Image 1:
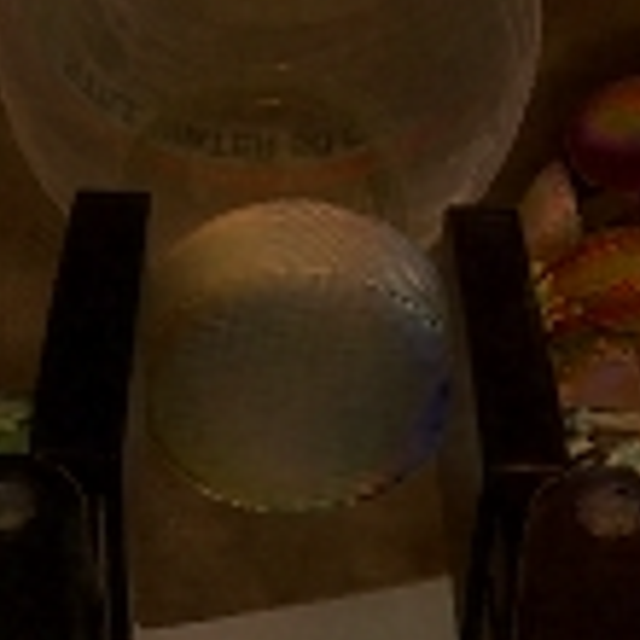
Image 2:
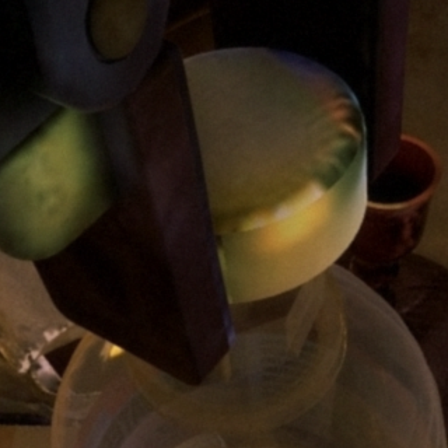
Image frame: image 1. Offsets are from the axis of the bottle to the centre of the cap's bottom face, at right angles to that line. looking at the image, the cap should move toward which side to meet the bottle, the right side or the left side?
the left side

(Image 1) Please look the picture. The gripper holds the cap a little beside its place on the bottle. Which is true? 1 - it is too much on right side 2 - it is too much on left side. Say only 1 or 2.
1

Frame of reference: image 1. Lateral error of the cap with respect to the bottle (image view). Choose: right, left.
Right

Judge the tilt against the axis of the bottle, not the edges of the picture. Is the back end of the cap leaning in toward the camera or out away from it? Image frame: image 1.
toward

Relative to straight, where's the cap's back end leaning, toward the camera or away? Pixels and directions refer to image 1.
It's leaning toward the camera.

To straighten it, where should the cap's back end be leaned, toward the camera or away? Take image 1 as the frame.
It should be leaned away from the camera.
